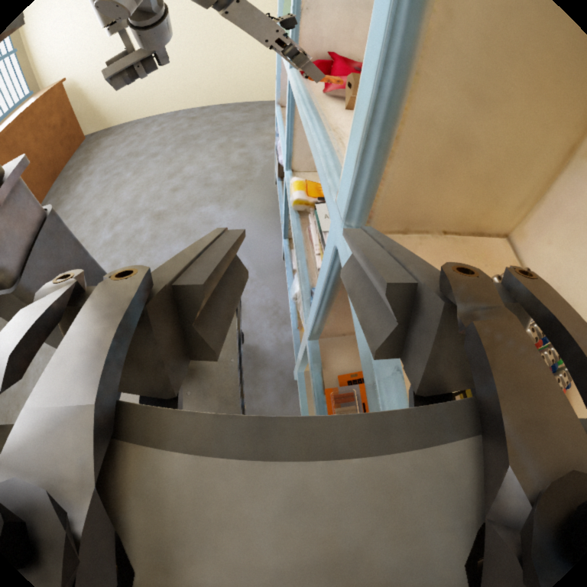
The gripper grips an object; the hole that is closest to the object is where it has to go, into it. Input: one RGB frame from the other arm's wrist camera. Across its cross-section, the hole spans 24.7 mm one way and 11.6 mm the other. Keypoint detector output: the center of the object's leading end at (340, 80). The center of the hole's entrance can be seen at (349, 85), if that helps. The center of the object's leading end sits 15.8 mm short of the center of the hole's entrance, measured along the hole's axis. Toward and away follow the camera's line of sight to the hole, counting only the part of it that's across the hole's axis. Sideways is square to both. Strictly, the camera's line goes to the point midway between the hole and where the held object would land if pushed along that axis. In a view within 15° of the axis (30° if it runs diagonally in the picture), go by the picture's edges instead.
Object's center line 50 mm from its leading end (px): (317, 77)
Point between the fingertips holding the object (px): (316, 74)
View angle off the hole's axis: 72.7°
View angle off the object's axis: 60.1°
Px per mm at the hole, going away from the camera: 0.2
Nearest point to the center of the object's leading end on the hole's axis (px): (341, 84)
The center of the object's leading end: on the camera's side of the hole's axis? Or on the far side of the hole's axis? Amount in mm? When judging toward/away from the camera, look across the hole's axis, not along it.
Hard to tell from this view: probably between 4 mm to the far side and 31 mm to the far side. I'd look again from closer, or from another side.
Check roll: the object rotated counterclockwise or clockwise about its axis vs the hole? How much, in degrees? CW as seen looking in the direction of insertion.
Hard to tell from this view: probably between 25.0° clockwise and 18.0° counterclockwise. A closer look or another angle would help.
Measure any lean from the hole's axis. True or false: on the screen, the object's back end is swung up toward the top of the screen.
True
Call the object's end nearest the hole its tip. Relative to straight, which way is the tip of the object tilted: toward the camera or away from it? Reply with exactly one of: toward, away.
away
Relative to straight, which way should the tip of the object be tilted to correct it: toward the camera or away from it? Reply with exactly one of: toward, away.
toward
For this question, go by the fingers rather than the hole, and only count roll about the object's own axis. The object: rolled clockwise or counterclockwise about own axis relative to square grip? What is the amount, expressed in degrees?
Unclear from this view: probably between 33.0° clockwise and 10.0° counterclockwise. A closer look or another angle would help.
